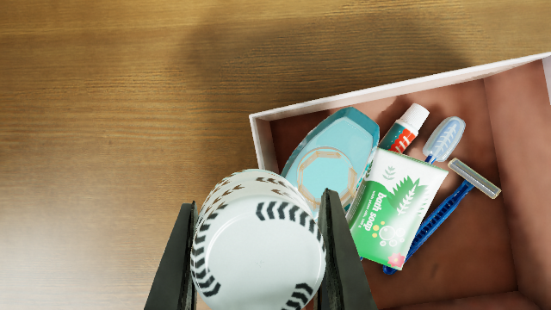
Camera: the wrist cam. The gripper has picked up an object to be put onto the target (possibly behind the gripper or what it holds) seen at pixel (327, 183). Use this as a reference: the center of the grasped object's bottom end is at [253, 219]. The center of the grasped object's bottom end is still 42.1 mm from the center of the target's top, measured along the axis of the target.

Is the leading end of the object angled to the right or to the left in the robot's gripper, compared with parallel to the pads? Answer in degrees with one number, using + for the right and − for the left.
0

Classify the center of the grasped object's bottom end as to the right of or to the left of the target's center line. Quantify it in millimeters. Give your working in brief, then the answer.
Leading end at [253, 219], target at [327, 183]
Gap along the axis ≈ 42.1 mm
Pushed straight on, it lands at [270, 195]
Its miss has a component of 56.8 px to the left
Scale that way ≈ 2.34 px/mm
Offset = 56.8 / 2.34 = 24.3 mm
Answer: left, 24.3 mm

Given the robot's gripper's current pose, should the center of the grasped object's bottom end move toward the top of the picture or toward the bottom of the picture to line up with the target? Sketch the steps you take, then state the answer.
Leading end at [253, 219], target at [327, 183]
Gap along the axis ≈ 42.1 mm
Pushed straight on, it lands at [270, 195]
Its miss has a component of 12.5 px toward the bottom of the picture
Scale that way ≈ 2.32 px/mm
Offset = 12.5 / 2.32 = 5.4 mm
Answer: up

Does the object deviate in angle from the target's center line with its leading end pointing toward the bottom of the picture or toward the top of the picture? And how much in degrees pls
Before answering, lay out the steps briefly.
Leading end at [253, 219]
30 mm back along its center line: [258, 257]
If it were straight, that would be at [232, 250]
The difference has a component of 7.0 px toward the bottom of the picture
At about 4.2 px/mm, that's 7.0 / 4.2 = 1.7 mm
Its rear end leans asin(1.7 / 30) = 3° that way, so its leading end points toward the top of the picture
Answer: up, 3°

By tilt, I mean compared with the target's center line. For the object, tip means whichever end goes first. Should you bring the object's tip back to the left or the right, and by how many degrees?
The right, 12°
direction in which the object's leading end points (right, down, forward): [-0.10, -0.12, 0.99]
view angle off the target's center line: 9°
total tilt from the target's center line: 12°
